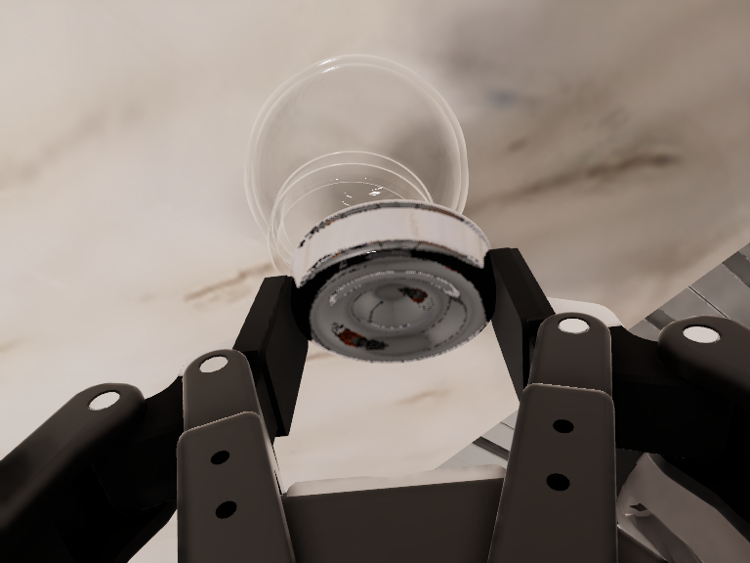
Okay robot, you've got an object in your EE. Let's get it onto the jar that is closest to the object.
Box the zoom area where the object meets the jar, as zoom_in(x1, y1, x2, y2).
zoom_in(150, 120, 560, 530)
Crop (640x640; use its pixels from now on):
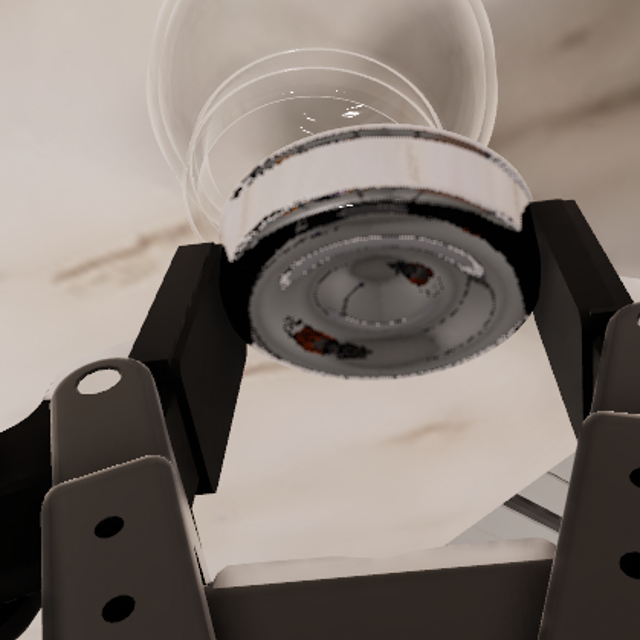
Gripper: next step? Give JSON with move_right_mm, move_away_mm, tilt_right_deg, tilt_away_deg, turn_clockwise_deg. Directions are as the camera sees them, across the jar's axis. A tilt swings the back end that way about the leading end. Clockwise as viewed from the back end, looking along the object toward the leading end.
{"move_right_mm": -10.4, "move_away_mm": 0.9, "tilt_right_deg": -2, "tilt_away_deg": -15, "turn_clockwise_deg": 0}
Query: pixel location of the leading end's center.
(377, 236)
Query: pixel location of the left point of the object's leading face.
(219, 239)
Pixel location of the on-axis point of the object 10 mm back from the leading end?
(380, 284)
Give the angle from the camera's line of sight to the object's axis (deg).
51
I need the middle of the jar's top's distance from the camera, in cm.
14.9 cm
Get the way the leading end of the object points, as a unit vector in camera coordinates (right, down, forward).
[-0.04, -0.79, 0.61]
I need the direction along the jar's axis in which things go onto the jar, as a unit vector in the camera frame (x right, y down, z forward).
[0.00, -0.61, 0.79]
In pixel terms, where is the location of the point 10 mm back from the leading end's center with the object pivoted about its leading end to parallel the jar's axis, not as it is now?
(378, 273)
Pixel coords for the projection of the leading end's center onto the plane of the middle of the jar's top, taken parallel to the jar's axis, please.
(375, 203)
